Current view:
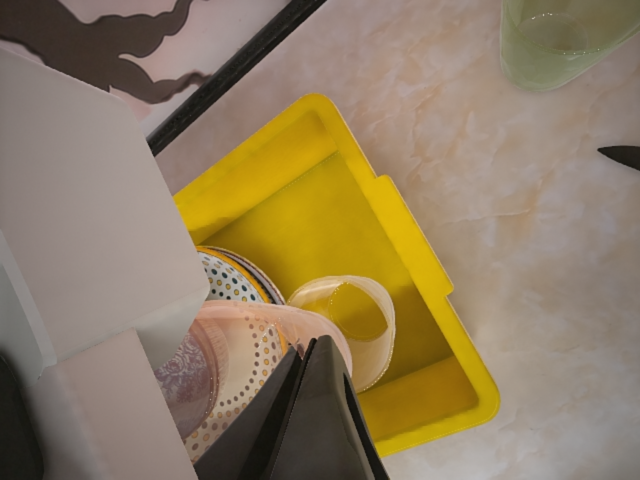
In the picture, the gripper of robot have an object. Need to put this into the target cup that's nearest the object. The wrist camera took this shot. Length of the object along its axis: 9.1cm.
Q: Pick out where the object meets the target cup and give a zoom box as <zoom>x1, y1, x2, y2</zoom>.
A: <zoom>140, 160, 460, 480</zoom>
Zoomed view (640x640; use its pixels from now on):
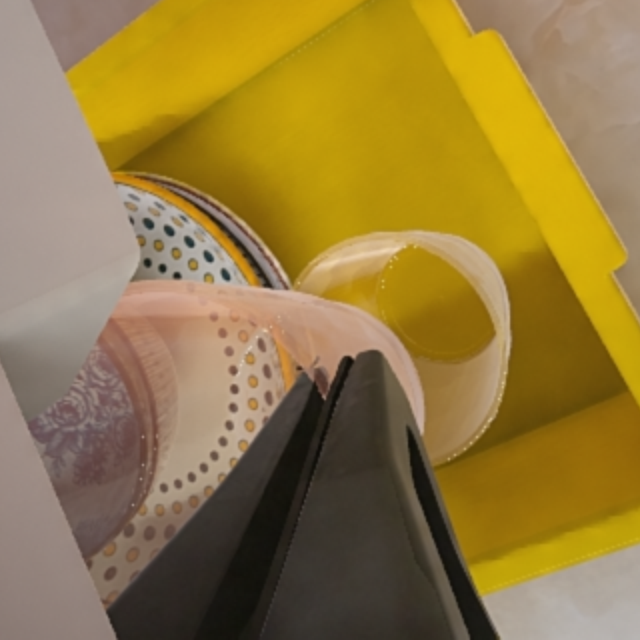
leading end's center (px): (325, 403)
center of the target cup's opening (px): (386, 352)
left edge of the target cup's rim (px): (283, 342)
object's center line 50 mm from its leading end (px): (251, 450)
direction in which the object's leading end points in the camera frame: [0.31, 0.11, 0.95]
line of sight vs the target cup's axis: 24°
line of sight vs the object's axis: 24°
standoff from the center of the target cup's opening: 38.9 mm
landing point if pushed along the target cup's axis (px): (366, 365)
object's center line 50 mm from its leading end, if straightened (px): (246, 478)

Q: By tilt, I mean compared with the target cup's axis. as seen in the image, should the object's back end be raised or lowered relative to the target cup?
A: it should be lowered.

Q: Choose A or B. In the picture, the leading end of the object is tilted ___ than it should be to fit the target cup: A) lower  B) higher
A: A

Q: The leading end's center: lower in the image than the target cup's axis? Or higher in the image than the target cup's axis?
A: lower

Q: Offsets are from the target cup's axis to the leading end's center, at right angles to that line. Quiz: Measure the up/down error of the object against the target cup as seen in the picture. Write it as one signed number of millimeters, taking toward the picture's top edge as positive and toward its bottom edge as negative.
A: -5.2 mm

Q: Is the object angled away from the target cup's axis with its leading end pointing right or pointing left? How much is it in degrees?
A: left, 1°

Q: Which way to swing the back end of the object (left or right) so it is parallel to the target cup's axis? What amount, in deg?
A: left, 1°
